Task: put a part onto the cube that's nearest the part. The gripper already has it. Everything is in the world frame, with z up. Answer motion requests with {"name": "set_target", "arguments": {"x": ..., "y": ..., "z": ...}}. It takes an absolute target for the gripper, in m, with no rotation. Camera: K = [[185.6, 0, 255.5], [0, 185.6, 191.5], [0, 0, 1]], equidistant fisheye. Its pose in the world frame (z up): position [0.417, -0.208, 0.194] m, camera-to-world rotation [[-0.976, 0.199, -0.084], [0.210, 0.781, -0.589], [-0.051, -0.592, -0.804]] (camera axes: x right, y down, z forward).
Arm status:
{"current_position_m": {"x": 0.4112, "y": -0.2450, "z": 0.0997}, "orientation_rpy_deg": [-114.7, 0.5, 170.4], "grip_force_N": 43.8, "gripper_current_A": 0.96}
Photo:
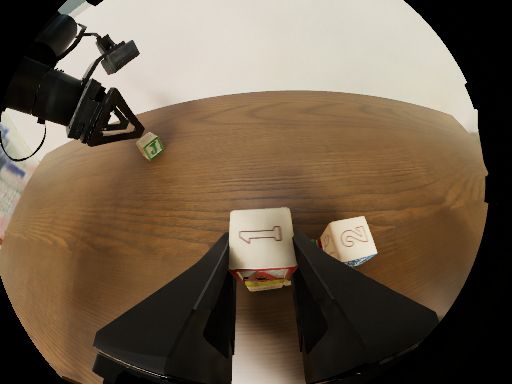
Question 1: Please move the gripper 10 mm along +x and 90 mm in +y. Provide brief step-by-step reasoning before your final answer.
Now at {"x": 0.4112, "y": -0.2450, "z": 0.0997}
Move by {"x": 0.0100, "y": 0.0900, "z": 0.0000}
x: 0.4112 + 0.0100 = 0.4212
y: -0.2450 + 0.0900 = -0.1550
z: 0.0997 + 0.0000 = 0.0997
Final answer: {"name": "set_target", "arguments": {"x": 0.4212, "y": -0.1550, "z": 0.0997}}

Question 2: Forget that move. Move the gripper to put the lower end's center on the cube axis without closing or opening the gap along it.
{"name": "set_target", "arguments": {"x": 0.4107, "y": -0.2466, "z": 0.0997}}

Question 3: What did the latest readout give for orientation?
[-114.7, 0.5, 170.4]
